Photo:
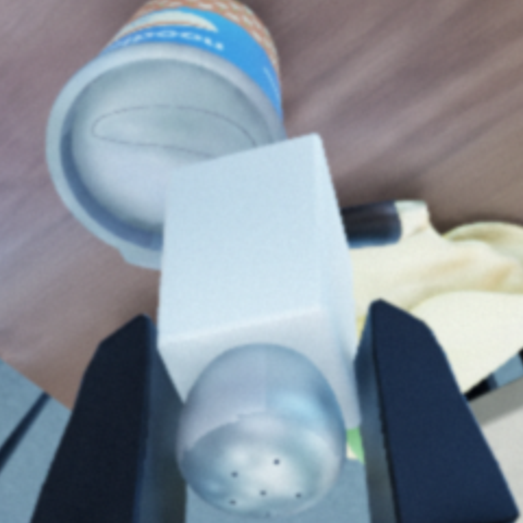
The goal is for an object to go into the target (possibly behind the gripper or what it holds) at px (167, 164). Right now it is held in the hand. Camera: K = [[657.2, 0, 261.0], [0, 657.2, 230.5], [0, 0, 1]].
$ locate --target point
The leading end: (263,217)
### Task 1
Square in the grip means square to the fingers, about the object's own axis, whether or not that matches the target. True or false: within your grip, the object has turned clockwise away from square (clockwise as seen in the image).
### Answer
False

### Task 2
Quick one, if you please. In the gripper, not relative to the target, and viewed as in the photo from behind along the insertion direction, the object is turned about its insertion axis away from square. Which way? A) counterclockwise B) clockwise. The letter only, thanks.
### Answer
A

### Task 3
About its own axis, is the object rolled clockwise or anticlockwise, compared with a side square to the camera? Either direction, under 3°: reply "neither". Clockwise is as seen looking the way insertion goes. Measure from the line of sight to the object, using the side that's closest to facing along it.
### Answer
anticlockwise

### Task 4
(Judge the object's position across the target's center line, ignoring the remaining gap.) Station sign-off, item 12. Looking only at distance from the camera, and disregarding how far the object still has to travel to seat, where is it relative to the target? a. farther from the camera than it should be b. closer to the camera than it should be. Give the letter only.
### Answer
b

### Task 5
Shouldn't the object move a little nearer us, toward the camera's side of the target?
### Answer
No

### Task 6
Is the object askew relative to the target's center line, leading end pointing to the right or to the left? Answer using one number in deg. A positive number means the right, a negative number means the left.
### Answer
0
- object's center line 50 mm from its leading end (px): (262,369)
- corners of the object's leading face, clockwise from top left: (167,168), (318,129), (352,263), (216,293)
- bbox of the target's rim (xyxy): [60, 59, 274, 251]
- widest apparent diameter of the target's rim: 216 px
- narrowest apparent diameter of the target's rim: 189 px
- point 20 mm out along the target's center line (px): (157,200)
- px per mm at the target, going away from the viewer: 3.2
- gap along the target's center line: 29.5 mm
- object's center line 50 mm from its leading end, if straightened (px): (260,371)
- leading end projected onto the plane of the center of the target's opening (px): (264,161)
